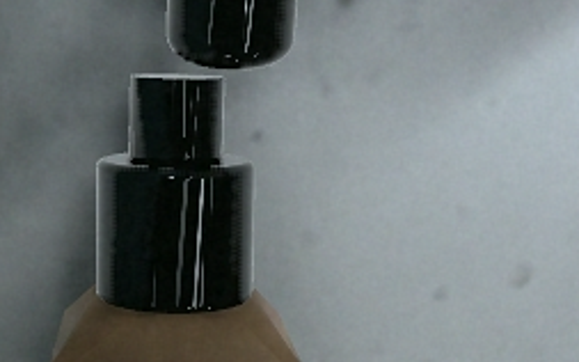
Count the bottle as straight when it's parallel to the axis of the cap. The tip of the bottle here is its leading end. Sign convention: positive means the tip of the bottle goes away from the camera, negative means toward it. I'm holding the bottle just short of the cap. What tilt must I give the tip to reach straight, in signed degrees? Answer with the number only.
-15
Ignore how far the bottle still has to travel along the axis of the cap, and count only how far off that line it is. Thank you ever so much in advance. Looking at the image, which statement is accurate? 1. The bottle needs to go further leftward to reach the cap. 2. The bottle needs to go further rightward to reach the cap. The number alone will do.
2
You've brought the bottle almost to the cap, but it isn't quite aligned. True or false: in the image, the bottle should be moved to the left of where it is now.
False
